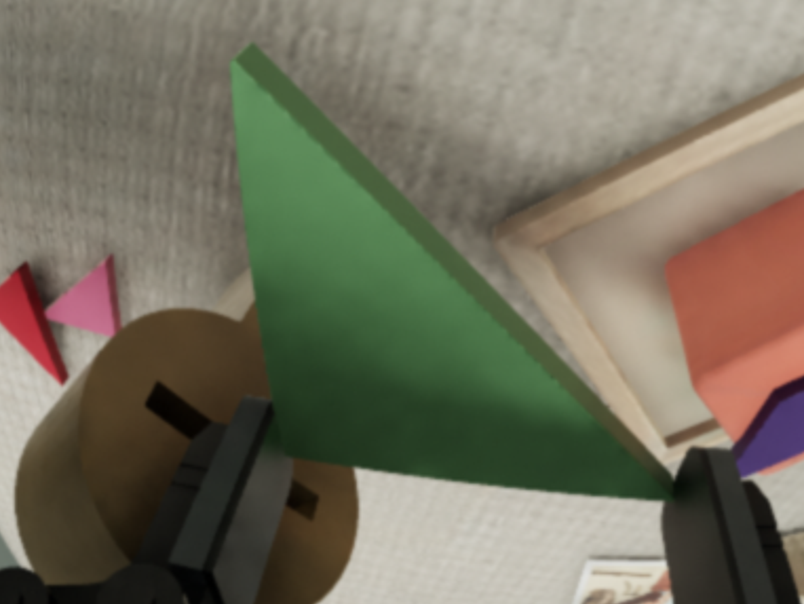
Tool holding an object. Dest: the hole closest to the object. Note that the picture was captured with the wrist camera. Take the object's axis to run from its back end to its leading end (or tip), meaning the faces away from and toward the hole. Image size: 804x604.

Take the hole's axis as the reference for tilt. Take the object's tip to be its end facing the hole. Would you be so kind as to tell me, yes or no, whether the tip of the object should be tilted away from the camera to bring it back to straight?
No
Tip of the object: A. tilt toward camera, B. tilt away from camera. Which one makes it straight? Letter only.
A
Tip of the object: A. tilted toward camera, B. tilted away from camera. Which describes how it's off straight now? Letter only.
B
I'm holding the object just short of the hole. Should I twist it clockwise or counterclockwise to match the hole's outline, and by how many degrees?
Clockwise, 2 degrees.
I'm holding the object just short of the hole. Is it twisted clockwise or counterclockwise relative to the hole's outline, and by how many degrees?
Counterclockwise, 2 degrees.
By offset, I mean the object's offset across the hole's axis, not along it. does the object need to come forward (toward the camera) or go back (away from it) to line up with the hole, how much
back, 2.6 mm
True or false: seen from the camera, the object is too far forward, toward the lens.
True
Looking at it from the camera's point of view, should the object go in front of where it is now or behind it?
behind
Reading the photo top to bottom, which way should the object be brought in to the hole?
Toward the top
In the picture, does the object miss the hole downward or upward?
It misses downward in the picture.
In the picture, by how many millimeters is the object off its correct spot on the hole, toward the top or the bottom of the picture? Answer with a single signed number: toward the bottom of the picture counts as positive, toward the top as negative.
+3.0 mm
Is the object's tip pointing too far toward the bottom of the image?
No
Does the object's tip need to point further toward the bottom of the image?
Yes
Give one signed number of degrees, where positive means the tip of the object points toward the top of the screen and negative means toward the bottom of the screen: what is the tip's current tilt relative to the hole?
3
